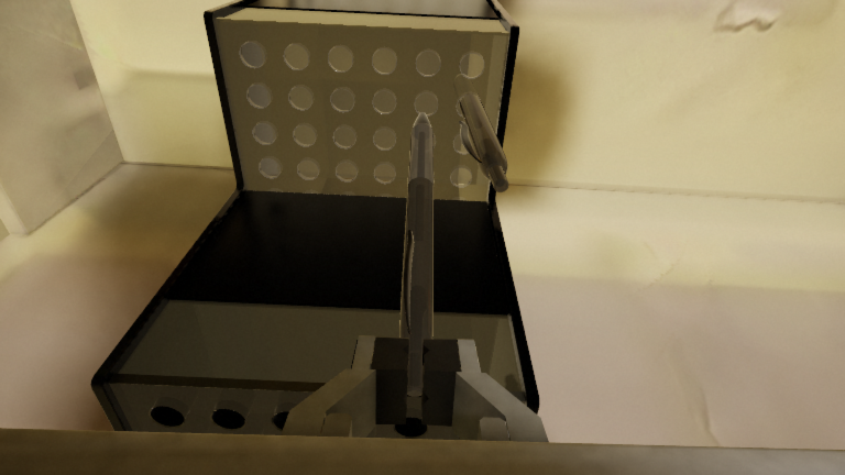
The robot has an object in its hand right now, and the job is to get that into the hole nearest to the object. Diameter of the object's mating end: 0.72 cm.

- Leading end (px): [422, 114]
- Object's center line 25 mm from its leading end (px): [421, 144]
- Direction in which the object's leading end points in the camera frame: [0.02, -0.72, 0.69]
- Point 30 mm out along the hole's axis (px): [424, 127]
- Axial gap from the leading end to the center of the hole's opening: 2.6 mm
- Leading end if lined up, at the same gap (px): [426, 106]
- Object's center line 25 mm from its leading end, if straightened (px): [421, 134]
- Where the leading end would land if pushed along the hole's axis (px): [422, 112]
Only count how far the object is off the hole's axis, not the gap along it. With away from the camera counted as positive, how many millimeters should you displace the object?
-4.1 mm
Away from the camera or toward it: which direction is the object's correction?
Toward the camera.
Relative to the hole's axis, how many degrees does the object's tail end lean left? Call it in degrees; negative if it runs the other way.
-1
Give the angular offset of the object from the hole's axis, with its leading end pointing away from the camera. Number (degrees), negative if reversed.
-12
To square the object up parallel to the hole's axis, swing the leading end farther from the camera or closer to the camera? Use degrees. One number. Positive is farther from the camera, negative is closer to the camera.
12
